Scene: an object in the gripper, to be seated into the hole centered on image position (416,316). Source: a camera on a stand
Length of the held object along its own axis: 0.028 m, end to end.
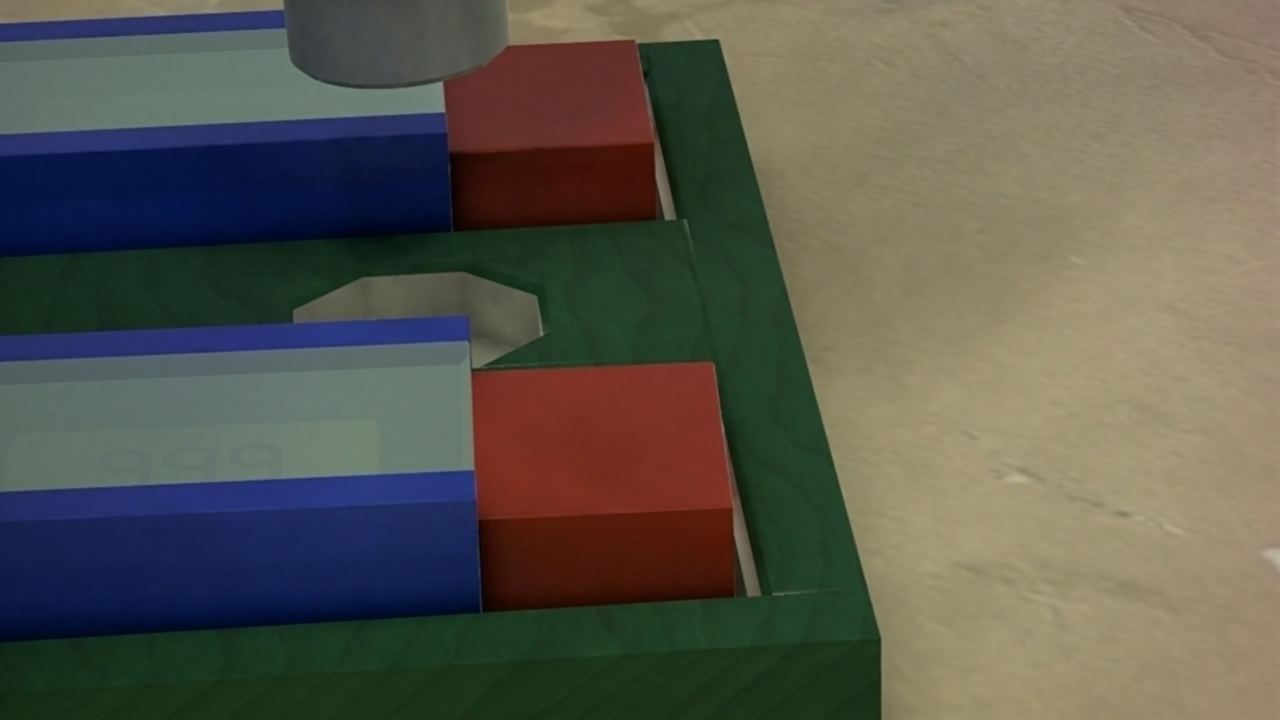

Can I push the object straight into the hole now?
Not yet. Swing the object's top 3° right, pivoting on its lower end. Shift the object 11.0 mm toward the camera. Then slide it straight in.
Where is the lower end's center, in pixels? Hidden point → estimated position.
(400, 52)
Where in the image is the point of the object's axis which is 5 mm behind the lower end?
(396, 12)
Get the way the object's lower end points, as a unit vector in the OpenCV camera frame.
[0.08, 0.91, 0.41]
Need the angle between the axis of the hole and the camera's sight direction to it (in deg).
66°
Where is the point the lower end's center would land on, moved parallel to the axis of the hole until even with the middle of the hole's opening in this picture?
(412, 279)
